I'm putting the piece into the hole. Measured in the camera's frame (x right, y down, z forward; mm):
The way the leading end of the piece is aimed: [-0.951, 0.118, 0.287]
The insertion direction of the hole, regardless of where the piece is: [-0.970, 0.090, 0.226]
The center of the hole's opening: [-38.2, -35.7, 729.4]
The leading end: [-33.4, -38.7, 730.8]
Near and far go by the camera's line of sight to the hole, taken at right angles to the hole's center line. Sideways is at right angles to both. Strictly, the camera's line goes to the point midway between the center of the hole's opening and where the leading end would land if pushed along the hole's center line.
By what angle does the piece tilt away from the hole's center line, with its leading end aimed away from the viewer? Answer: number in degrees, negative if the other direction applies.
3.5
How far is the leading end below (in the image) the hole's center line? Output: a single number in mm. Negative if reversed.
-2
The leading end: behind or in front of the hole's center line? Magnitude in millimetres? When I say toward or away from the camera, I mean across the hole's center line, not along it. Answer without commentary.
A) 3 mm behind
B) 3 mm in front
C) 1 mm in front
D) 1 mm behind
A
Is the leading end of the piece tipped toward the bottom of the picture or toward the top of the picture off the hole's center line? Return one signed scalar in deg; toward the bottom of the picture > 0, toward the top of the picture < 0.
1.9
